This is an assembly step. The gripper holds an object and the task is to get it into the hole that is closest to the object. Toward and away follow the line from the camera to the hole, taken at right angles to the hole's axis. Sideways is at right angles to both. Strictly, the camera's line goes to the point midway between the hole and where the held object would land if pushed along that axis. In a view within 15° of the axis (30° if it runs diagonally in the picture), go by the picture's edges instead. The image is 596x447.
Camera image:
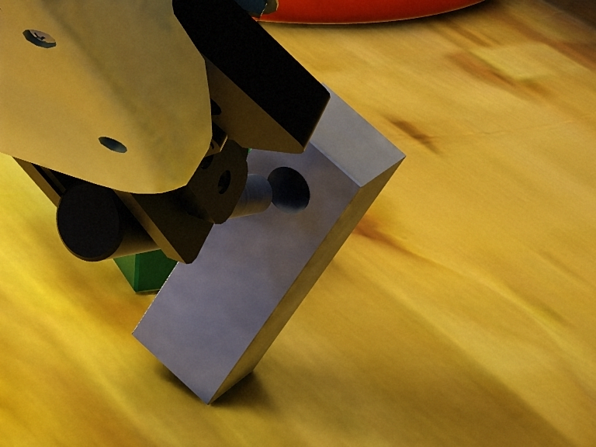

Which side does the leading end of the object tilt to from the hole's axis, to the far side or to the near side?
Far side

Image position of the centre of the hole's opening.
[288, 190]

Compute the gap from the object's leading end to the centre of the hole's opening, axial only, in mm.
10 mm

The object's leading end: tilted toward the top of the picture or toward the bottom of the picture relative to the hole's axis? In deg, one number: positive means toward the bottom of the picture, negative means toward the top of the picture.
11

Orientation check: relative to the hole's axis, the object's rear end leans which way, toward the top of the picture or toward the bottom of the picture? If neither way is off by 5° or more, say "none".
Up

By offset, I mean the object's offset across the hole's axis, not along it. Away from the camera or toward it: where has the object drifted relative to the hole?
Away from it

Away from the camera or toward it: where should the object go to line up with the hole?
Toward it

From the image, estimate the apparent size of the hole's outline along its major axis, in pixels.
50 px

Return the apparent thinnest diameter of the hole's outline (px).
40 px

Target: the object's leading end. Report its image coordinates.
[257, 193]

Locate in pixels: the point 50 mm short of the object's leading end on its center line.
[151, 210]

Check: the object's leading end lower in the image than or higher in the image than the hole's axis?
Higher

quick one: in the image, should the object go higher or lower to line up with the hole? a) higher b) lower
b

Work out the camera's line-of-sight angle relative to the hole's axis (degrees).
37°

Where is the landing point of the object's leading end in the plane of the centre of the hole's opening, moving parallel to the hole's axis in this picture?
[277, 180]
